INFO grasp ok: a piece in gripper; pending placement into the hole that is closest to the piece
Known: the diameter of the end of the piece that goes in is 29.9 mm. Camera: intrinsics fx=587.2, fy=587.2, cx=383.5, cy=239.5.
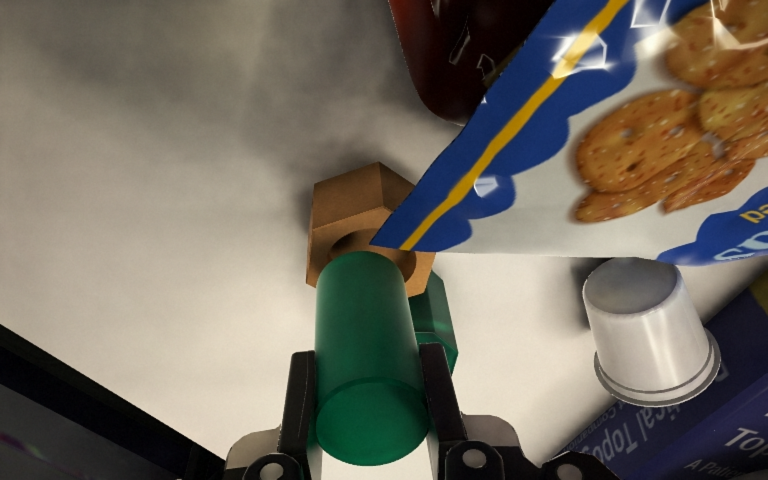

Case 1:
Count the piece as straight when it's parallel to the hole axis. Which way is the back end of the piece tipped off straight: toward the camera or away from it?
The back end is tipped toward the camera.

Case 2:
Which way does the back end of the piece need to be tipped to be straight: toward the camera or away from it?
The back end needs to be tipped away from the camera.

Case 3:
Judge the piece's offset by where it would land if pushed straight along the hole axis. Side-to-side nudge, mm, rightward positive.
4.2 mm

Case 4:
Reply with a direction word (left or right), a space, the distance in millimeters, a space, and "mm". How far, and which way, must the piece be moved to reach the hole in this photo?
right 4.2 mm
